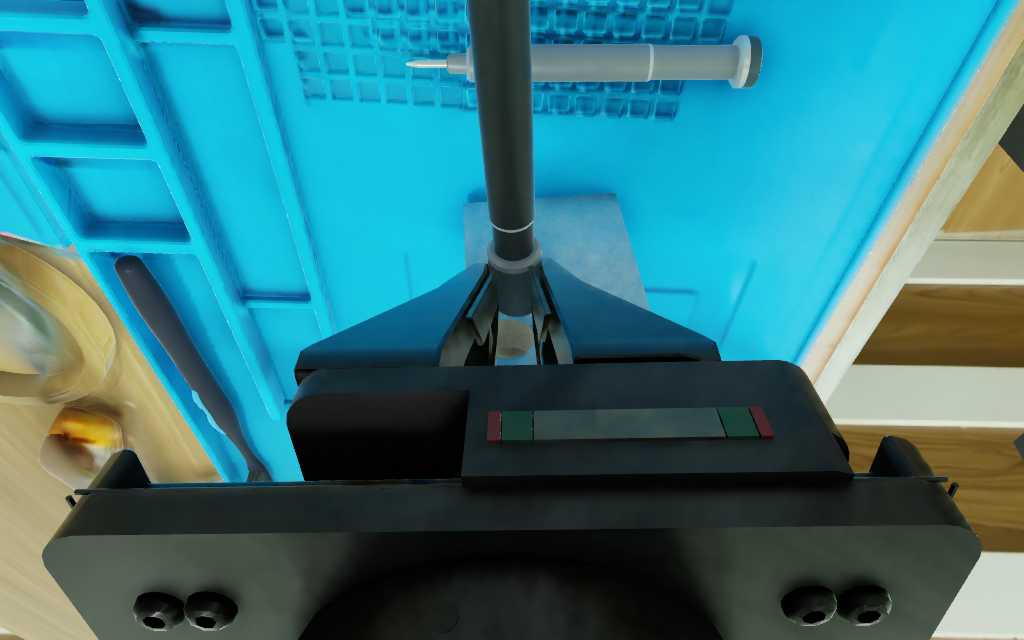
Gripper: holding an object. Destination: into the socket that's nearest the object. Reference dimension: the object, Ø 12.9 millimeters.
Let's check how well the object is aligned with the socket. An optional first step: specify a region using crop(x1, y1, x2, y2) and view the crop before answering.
crop(340, 150, 670, 480)
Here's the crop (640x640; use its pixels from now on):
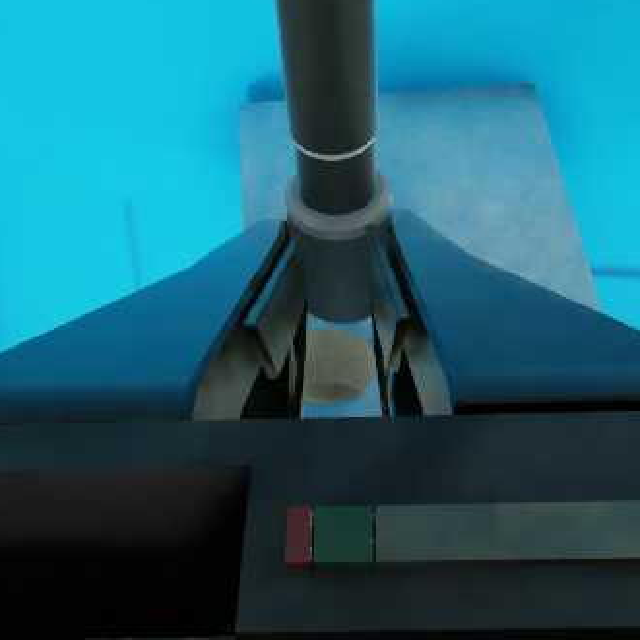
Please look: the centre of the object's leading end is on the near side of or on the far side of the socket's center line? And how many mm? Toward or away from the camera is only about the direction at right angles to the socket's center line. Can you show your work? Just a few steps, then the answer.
Leading end at (343, 289), socket at (327, 365)
Gap along the axis ≈ 18.2 mm
Pushed straight in, it lands at (346, 375)
Its miss has a component of 11.2 px to the near side
Scale that way ≈ 5.28 px/mm
Offset = 11.2 / 5.28 = 2.1 mm
=> near side, 2.1 mm
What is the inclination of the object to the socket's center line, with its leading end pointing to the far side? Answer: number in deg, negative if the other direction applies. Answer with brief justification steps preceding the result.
Leading end at (343, 289)
30 mm back along its center line: (333, 126)
If it were straight, that would be at (337, 110)
The difference has a component of 14.3 px to the near side
At about 5.49 px/mm, that's 14.3 / 5.49 = 2.6 mm
Its rear end leans asin(2.6 / 30) = 5° that way, so its leading end points to the far side
=> 5
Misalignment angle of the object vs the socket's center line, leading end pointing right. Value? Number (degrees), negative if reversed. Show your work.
Leading end at (343, 289)
30 mm back along its center line: (333, 126)
If it were straight, that would be at (337, 110)
The difference has a component of 5.0 px left
At about 8.66 px/mm, that's 5.0 / 8.66 = 0.6 mm
Its rear end leans asin(0.6 / 30) = 1° that way, so its leading end points right
=> 1
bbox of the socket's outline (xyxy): [278, 328, 376, 404]
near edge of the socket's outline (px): (328, 404)
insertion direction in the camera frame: [0.03, 0.67, 0.75]
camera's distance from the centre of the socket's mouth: 18.2 cm
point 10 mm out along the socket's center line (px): (324, 319)
